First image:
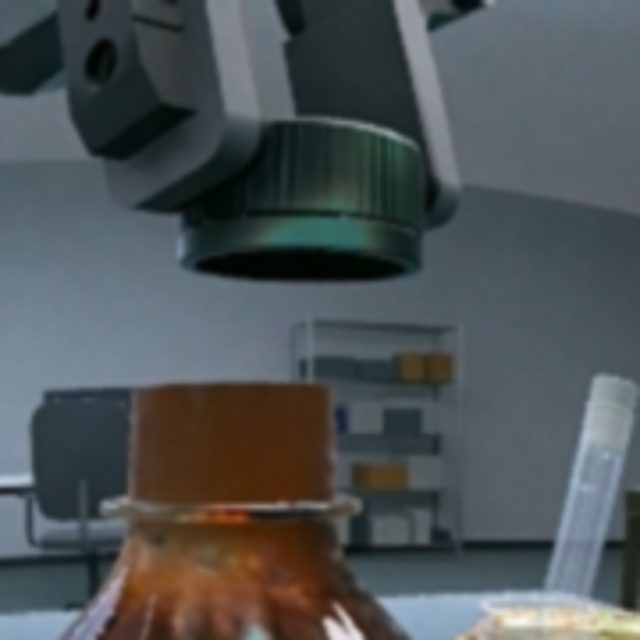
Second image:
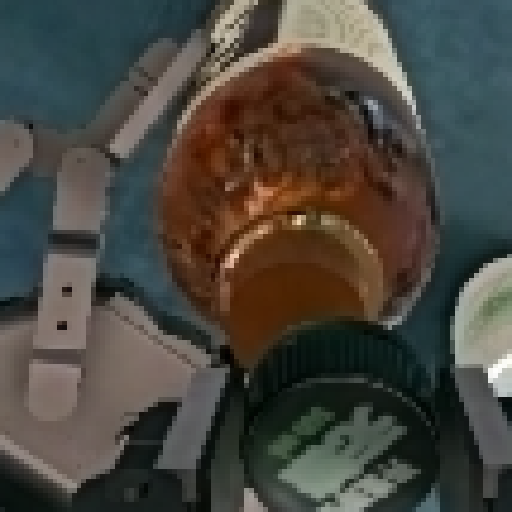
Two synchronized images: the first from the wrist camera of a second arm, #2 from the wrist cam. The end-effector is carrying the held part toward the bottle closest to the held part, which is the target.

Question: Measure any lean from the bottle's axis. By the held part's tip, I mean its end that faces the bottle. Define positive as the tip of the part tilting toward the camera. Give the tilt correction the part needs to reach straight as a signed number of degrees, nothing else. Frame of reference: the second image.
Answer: -2
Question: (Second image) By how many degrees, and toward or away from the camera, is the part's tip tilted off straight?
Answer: 2 degrees, toward the camera.
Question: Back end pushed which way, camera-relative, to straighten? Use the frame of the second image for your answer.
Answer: Toward the camera.
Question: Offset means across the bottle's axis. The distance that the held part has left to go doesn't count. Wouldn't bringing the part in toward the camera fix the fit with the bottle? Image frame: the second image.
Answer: Yes
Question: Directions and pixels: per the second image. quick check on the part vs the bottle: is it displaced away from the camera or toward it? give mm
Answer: away from the camera, 4.5 mm
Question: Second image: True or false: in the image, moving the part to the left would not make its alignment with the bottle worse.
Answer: True
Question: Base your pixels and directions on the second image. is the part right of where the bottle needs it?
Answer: yes
